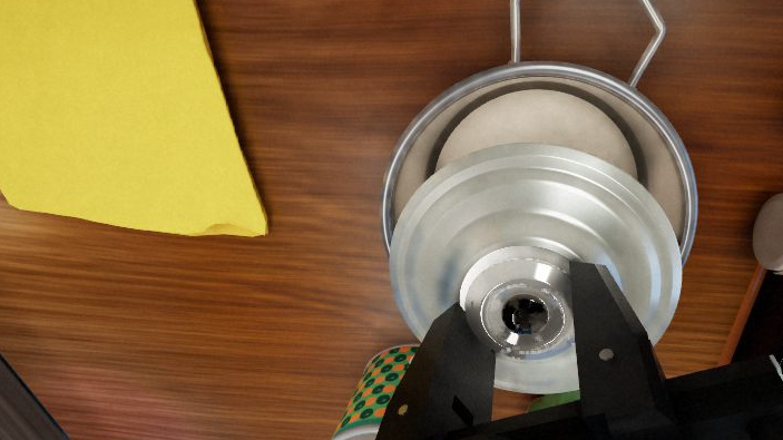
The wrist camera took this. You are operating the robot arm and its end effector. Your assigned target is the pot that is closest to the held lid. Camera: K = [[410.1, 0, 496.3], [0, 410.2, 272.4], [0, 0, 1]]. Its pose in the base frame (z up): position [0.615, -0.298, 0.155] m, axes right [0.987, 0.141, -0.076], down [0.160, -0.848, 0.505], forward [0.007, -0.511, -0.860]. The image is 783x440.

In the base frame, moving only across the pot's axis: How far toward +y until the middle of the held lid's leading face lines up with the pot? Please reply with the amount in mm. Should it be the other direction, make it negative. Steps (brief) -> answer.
Move to the right ≈ 1.4 mm, along [0.98, 0.18, 0.00]
Move away from the viewer ≈ -14.7 mm, along [0.18, -0.98, 0.00]
y: 1.4 × 0.18 + -14.7 × -0.98 = 14.7 mm
Answer: 14.7
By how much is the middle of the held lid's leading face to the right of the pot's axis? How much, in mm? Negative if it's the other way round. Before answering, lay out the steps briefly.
Leading end at (528, 286), pot at (533, 237)
Gap along the axis ≈ 6.3 mm
Pushed straight on, it lands at (528, 276)
Its miss has a component of 4.2 px to the left
Scale that way ≈ 3.07 px/mm
Offset = 4.2 / 3.07 = 1.4 mm
Answer: -1.4
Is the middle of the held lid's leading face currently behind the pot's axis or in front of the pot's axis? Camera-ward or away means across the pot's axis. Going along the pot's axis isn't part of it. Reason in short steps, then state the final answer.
Leading end at (528, 286), pot at (533, 237)
Gap along the axis ≈ 6.3 mm
Pushed straight on, it lands at (528, 276)
Its miss has a component of 39.7 px away from the viewer
Scale that way ≈ 2.7 px/mm
Offset = 39.7 / 2.7 = 14.7 mm
Answer: Behind
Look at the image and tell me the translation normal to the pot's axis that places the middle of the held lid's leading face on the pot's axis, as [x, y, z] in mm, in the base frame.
[-1.2, 14.7, 0.0]
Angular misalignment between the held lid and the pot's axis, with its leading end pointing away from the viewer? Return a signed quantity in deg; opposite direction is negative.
0
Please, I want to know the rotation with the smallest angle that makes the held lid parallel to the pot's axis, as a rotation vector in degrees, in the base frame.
[0, 4, 0]
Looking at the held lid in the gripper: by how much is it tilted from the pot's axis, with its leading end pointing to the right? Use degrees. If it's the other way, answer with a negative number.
4
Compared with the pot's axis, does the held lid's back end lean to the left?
Yes
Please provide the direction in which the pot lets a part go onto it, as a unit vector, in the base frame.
[0.00, 0.00, -1.00]
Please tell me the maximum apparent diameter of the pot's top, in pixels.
320
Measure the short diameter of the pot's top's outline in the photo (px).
293
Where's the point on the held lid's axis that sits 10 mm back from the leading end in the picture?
(526, 304)
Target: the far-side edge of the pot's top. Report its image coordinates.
(532, 356)
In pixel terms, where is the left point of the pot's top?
(380, 237)
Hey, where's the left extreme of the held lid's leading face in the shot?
(392, 280)
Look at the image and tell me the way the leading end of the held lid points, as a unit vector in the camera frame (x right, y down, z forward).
[0.14, -0.50, 0.85]
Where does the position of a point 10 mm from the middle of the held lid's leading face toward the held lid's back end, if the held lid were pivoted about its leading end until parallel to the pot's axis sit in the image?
(528, 304)
